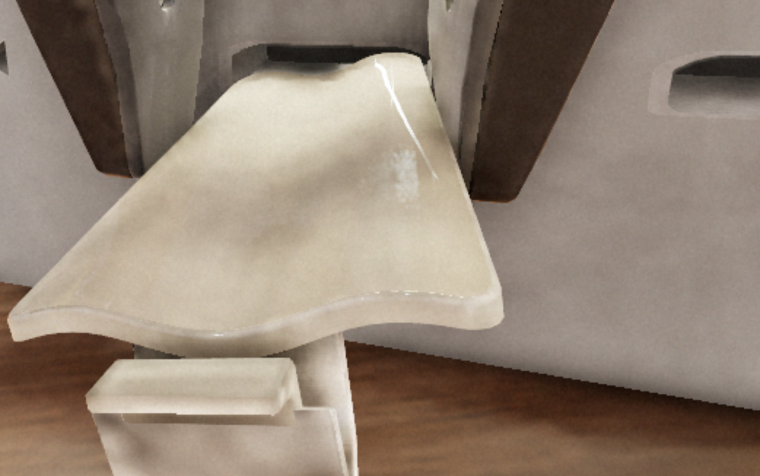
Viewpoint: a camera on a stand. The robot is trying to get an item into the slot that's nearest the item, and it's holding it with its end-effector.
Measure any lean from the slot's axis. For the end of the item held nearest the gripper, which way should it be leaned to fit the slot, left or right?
left
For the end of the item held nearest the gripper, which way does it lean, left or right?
right
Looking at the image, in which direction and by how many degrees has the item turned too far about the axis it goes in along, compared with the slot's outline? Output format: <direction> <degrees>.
counterclockwise 10
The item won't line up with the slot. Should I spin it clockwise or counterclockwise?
Spin it 10° clockwise.
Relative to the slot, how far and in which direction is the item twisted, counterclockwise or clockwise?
It's twisted 10° counterclockwise.
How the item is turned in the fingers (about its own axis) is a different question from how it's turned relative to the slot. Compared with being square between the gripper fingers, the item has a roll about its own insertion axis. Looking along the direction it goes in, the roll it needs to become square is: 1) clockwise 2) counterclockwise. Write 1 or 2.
1
